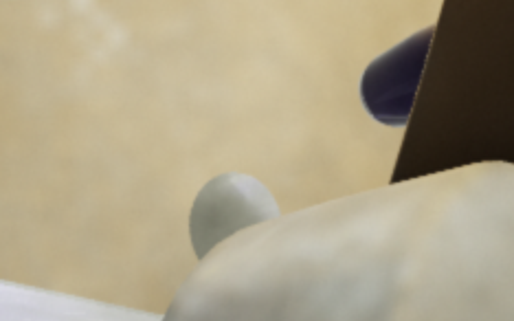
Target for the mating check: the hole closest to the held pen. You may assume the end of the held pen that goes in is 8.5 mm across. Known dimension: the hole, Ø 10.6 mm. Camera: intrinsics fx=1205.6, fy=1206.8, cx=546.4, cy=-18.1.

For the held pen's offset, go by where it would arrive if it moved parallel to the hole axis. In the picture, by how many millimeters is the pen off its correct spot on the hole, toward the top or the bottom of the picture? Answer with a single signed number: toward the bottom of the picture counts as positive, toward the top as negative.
-7 mm
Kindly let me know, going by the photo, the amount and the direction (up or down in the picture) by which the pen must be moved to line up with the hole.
Down, 7 mm
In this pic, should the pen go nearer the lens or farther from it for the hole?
Farther
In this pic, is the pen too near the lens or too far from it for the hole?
Too near
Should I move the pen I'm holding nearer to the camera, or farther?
I should move it farther.
